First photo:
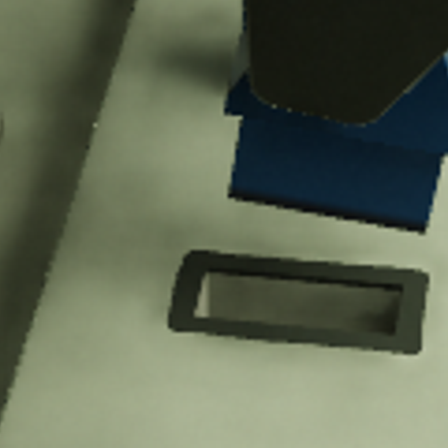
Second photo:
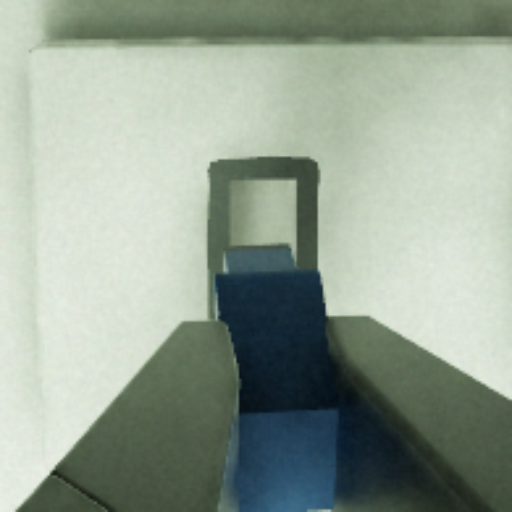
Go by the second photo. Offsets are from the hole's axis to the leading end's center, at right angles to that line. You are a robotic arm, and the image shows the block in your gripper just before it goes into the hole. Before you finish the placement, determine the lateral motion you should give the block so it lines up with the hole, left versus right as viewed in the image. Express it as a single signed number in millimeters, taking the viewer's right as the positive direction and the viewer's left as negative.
+2 mm
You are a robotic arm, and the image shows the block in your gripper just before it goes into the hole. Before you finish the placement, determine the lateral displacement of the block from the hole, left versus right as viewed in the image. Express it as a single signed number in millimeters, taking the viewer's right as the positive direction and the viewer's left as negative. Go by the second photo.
-2 mm
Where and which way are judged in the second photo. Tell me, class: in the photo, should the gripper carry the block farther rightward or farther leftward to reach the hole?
It should carry it farther rightward.
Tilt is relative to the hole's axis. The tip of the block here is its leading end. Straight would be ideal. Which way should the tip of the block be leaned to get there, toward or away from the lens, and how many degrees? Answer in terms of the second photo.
Away from the lens, 8°
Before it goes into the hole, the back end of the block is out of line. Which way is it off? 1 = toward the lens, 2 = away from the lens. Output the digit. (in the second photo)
2
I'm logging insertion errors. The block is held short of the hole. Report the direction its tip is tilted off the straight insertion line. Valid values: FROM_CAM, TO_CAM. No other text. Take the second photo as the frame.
TO_CAM
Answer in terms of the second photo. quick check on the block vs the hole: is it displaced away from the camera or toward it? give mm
away from the camera, 2 mm
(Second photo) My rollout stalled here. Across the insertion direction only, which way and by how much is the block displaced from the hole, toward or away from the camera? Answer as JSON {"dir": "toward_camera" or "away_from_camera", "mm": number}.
{"dir": "away_from_camera", "mm": 2}
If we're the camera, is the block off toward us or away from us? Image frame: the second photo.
away from us
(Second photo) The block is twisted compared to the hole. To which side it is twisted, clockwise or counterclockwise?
Counterclockwise
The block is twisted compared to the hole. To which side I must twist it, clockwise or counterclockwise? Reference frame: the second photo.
Clockwise
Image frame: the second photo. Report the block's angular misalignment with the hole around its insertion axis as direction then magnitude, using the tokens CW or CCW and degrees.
CCW 2
